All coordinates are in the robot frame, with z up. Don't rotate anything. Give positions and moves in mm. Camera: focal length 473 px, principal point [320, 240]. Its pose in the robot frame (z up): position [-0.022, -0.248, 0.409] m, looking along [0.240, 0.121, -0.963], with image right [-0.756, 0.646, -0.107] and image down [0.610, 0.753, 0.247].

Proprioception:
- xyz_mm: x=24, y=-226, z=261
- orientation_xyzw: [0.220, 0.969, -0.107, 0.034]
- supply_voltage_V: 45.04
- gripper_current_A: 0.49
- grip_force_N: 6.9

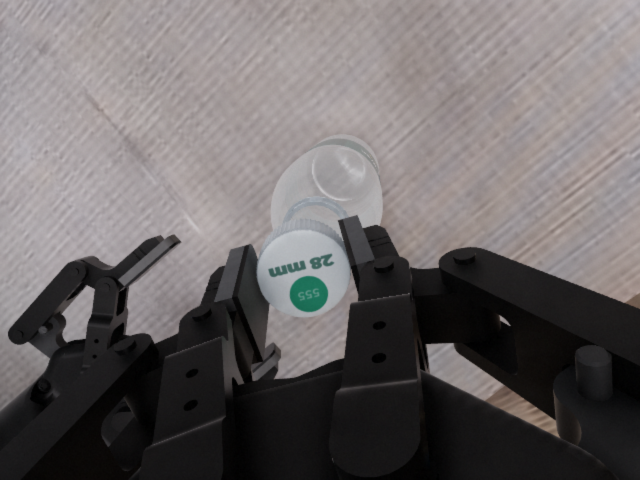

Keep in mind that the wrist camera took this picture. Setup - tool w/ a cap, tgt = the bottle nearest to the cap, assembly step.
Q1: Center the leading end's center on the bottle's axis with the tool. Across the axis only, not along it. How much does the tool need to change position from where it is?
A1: x=2, y=0, z=0
